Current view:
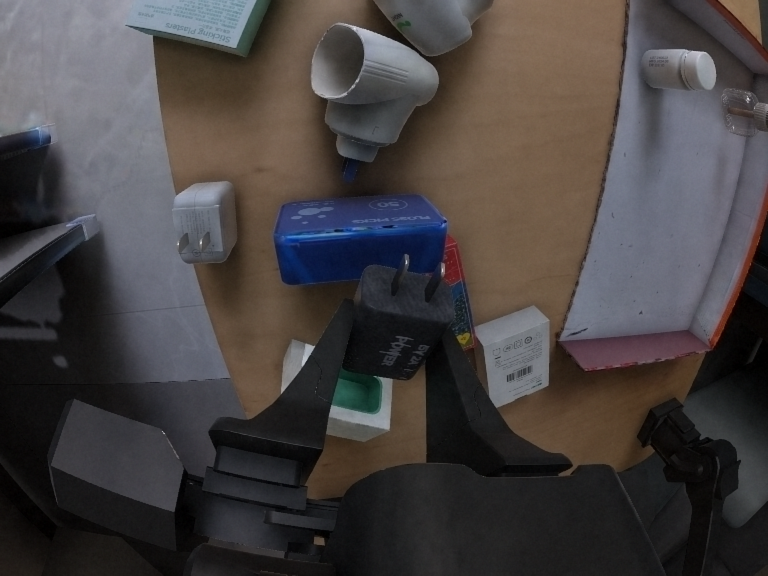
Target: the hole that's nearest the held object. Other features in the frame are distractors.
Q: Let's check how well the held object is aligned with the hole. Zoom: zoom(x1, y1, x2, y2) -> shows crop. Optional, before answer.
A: zoom(250, 200, 560, 510)
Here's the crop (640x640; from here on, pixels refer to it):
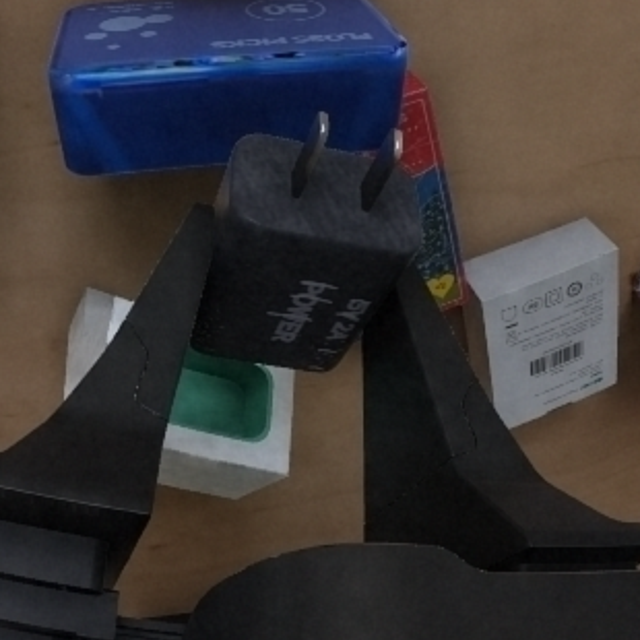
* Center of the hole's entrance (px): (209, 390)
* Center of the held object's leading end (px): (262, 323)
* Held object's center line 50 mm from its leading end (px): (338, 173)
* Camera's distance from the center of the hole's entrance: 22.4 cm
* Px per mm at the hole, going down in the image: 3.3
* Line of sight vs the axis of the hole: 29.4 degrees
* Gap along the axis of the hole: 56.1 mm
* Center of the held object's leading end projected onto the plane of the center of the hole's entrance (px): (173, 398)
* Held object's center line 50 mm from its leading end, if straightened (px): (391, 211)
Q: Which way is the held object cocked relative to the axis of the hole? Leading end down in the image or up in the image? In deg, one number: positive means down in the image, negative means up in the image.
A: 6.3
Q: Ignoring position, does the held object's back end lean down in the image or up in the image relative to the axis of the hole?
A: Up
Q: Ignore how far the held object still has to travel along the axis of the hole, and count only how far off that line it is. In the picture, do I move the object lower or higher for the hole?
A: Move it higher in the picture.
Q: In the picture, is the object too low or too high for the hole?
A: It's too low in the picture.
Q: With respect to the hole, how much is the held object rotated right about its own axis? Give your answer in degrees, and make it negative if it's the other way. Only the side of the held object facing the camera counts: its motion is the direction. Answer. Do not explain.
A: 0.6
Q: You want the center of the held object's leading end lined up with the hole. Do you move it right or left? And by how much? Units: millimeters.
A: Right, 10.8 mm
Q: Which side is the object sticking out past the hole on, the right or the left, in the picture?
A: left
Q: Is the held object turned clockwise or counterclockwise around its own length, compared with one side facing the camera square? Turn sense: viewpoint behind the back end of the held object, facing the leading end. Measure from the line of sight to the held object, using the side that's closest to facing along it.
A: Counterclockwise
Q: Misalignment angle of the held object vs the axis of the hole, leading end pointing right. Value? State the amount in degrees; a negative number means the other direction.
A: 11.0
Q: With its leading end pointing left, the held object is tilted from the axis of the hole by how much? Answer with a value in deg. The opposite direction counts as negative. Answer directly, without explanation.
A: -11.0
